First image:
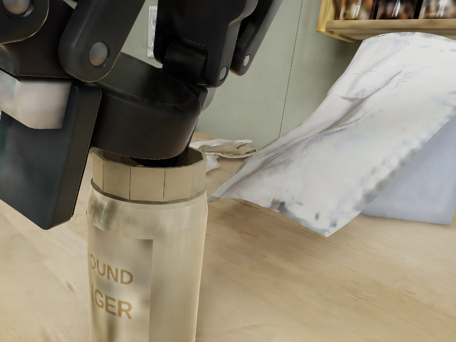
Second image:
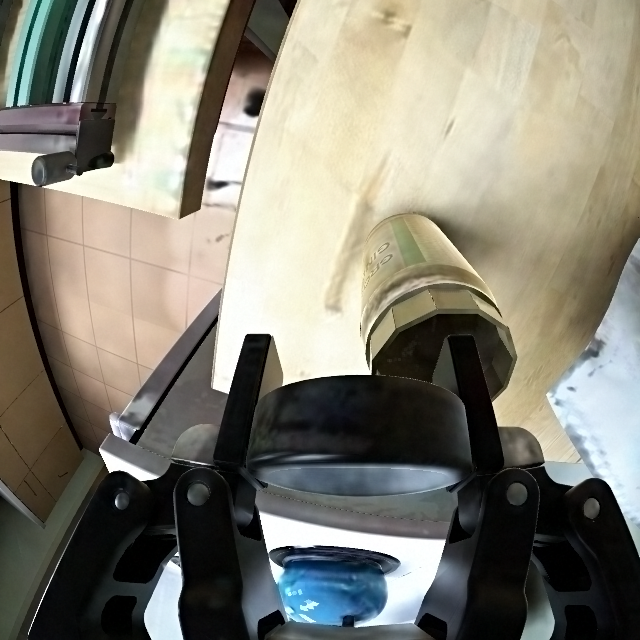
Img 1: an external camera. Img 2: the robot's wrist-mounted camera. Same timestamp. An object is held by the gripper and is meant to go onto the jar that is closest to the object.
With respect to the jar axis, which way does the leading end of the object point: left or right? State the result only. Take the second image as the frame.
Right
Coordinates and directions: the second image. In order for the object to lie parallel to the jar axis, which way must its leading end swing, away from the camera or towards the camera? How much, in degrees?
20° away
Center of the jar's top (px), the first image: (152, 152)
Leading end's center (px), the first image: (112, 117)
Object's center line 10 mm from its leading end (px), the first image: (122, 88)
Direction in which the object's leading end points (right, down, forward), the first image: [-0.42, 0.83, 0.37]
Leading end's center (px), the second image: (359, 421)
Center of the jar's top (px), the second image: (445, 376)
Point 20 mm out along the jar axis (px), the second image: (461, 431)
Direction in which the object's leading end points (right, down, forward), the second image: [0.07, -0.77, 0.63]
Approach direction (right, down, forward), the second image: [0.11, -0.50, 0.86]
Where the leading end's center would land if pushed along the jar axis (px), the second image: (360, 378)
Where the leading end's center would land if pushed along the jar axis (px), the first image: (111, 165)
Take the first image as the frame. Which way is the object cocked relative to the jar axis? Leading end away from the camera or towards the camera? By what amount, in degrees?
12° away
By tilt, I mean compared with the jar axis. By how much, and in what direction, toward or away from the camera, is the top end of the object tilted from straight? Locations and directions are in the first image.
12° toward the camera
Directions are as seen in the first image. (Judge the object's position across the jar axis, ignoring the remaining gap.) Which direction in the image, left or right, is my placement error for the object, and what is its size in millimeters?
Left, 13.7 mm
